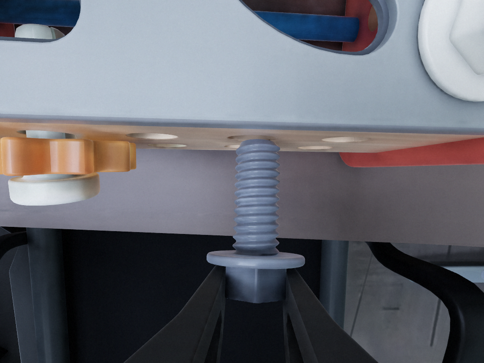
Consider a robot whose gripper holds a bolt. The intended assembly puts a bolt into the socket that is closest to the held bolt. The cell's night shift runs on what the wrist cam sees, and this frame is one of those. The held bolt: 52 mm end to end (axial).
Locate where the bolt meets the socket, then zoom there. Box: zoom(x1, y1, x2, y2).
zoom(170, 90, 390, 310)
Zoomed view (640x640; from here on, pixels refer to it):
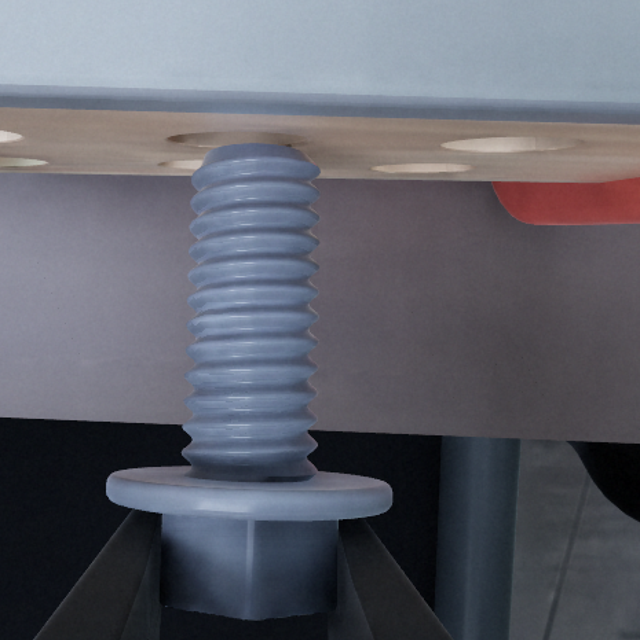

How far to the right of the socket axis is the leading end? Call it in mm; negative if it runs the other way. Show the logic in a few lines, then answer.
Leading end at x=259, y=157, socket at x=237, y=139
Gap along the axis ≈ 2.2 mm
Pushed straight in, it lands at x=260, y=139
Its miss has a component of 22.9 px right
Scale that way ≈ 8.12 px/mm
Offset = 22.9 / 8.12 = 2.8 mm
=> 2.8

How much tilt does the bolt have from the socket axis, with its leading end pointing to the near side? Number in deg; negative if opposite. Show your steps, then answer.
If it were straight, the bolt would be seen about 84° from end-on
It's seen about 74° from end-on
Its tail end leans 84 - 74 = 10° to the near side, so its leading end points to the far side
=> -10

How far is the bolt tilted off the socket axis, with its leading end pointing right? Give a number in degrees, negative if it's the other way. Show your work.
Leading end at x=259, y=157
50 mm back along its center line: x=250, y=579
If it were straight, that would be at x=256, y=560
The difference has a component of 6.6 px left
At about 8.38 px/mm, that's 6.6 / 8.38 = 0.8 mm
Its tail end leans asin(0.8 / 50) = 1° that way, so its leading end points right
=> 1
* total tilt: 10°
